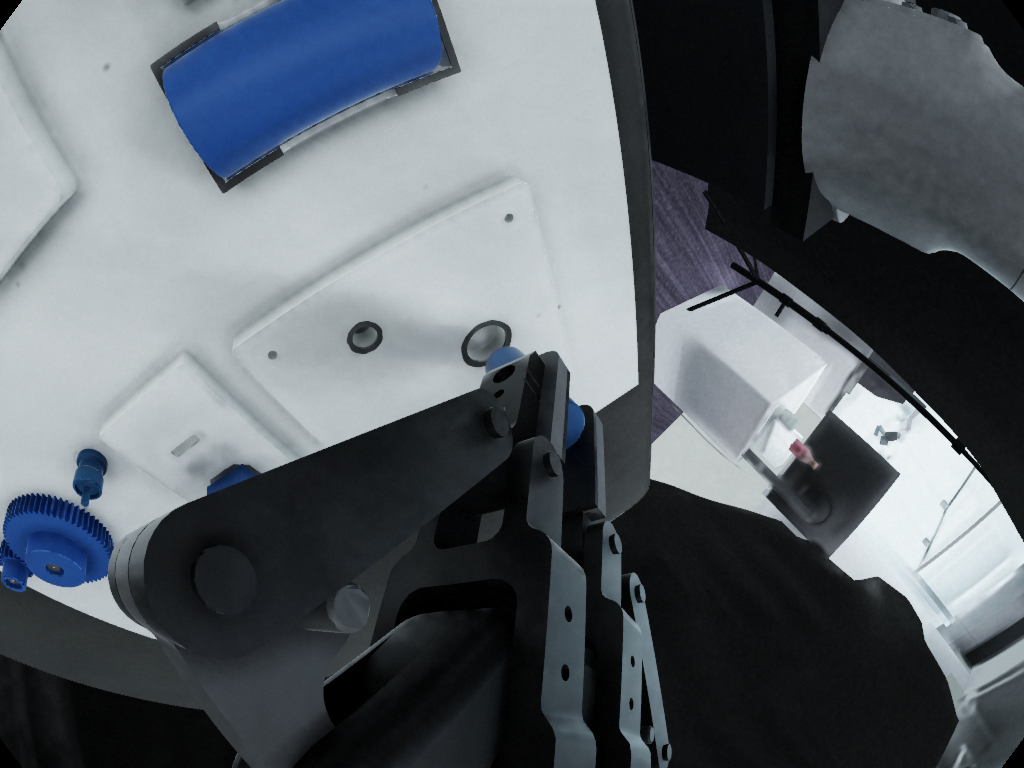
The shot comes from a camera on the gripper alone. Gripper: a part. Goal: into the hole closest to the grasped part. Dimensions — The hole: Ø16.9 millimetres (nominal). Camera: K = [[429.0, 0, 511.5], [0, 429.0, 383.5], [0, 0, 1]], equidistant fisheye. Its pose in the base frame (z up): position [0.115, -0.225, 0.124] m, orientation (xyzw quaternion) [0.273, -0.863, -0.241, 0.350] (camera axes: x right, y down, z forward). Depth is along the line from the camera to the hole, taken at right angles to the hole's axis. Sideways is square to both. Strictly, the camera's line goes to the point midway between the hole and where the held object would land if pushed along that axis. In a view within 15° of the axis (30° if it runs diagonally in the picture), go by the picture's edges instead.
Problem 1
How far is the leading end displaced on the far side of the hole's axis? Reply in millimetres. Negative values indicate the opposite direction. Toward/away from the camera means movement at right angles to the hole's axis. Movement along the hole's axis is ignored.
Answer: 0.0
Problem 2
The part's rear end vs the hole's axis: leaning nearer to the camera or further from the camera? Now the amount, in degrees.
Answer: nearer, 22°
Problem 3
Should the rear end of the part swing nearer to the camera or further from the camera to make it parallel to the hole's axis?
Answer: further
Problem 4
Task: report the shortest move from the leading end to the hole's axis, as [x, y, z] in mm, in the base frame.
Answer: [0.0, 0.3, 0.0]
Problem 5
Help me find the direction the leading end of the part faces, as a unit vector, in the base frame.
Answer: [-0.36, 0.12, -0.92]
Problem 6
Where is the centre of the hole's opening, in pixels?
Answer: (487, 344)
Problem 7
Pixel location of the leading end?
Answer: (506, 366)
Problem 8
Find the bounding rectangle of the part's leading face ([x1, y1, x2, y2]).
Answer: [485, 345, 526, 386]
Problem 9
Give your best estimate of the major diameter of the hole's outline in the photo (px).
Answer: 44 px
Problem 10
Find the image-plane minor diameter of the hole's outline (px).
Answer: 31 px
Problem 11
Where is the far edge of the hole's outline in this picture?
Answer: (496, 355)
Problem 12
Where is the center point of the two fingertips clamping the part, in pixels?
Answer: (547, 413)
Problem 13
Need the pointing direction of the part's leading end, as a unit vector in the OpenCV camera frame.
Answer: [-0.29, -0.36, 0.88]
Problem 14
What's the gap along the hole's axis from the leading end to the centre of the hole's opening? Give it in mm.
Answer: 15.7 mm
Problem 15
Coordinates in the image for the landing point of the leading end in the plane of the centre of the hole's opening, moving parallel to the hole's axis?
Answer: (487, 343)
